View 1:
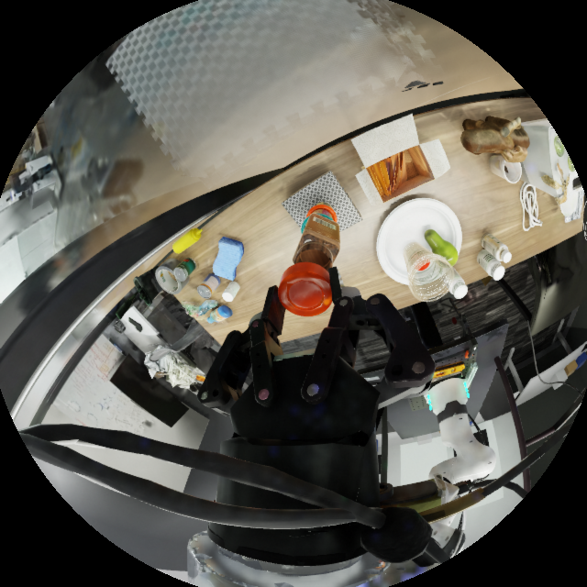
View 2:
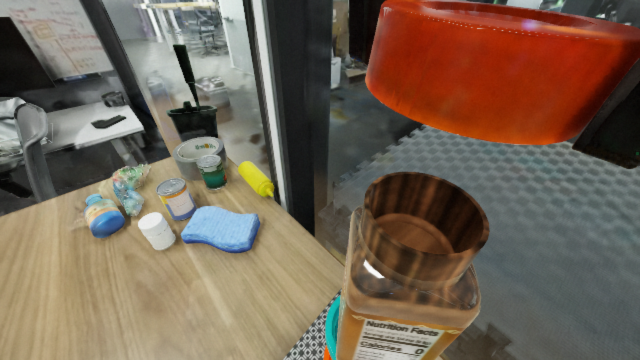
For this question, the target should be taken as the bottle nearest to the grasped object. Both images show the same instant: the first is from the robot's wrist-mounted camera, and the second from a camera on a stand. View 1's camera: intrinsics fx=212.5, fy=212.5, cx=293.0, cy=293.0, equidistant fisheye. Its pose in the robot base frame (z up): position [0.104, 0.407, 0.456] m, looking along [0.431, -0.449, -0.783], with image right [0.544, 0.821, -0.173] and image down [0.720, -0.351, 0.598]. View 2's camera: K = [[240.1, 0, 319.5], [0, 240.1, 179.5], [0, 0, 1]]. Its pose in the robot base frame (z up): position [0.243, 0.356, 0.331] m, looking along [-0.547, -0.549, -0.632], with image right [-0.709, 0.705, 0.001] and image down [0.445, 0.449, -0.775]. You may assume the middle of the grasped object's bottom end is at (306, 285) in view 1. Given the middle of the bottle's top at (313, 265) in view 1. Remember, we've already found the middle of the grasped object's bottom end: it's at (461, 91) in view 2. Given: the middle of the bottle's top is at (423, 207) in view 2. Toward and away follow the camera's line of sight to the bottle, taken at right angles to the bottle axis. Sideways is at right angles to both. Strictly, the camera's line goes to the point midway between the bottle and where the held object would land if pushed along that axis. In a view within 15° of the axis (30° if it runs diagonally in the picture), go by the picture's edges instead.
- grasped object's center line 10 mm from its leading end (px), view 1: (305, 292)
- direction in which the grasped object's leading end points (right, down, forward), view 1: [0.12, -0.56, 0.82]
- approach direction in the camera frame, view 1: [0.17, -0.60, 0.78]
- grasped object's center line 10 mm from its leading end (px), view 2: (483, 42)
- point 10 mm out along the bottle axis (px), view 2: (433, 183)
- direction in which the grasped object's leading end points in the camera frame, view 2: [-0.06, 0.75, 0.66]
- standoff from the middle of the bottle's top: 35.6 mm
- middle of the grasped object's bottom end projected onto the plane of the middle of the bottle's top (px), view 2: (420, 202)
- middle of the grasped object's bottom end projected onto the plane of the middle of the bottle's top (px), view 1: (311, 264)

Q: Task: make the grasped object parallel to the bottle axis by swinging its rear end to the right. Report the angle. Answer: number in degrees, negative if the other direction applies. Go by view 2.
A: -4

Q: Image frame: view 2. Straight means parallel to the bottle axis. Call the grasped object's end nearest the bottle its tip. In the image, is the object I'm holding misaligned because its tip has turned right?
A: No

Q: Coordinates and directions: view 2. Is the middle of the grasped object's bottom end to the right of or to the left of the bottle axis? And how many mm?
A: 1.5 mm left
